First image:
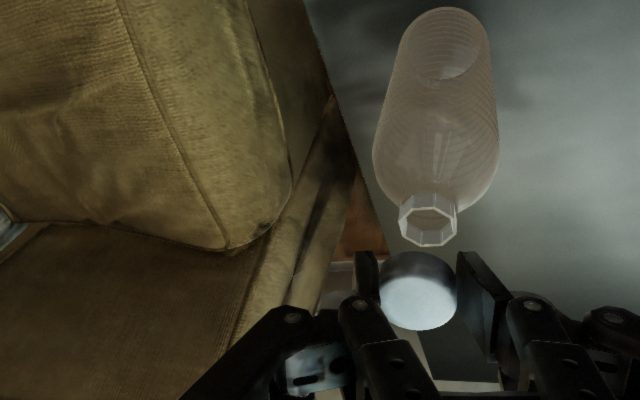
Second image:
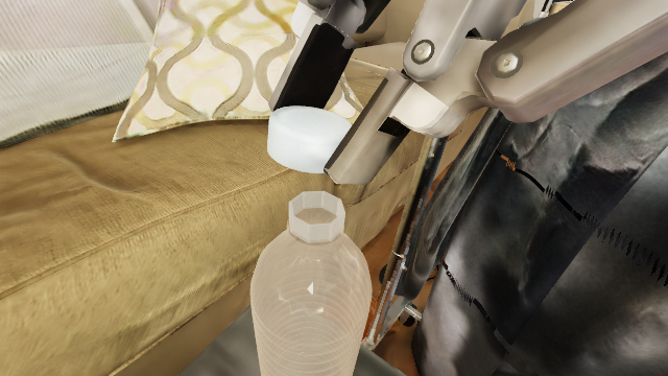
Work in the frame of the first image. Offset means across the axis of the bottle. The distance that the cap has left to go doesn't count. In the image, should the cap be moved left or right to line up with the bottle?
Right

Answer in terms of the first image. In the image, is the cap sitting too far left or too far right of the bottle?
Left

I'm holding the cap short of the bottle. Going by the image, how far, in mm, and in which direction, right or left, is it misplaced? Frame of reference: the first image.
2.8 mm, left

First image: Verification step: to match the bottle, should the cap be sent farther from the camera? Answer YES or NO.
NO

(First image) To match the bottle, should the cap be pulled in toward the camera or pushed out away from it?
Pulled in

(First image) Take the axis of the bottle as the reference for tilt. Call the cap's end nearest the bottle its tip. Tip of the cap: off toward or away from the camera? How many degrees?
Away, 7°
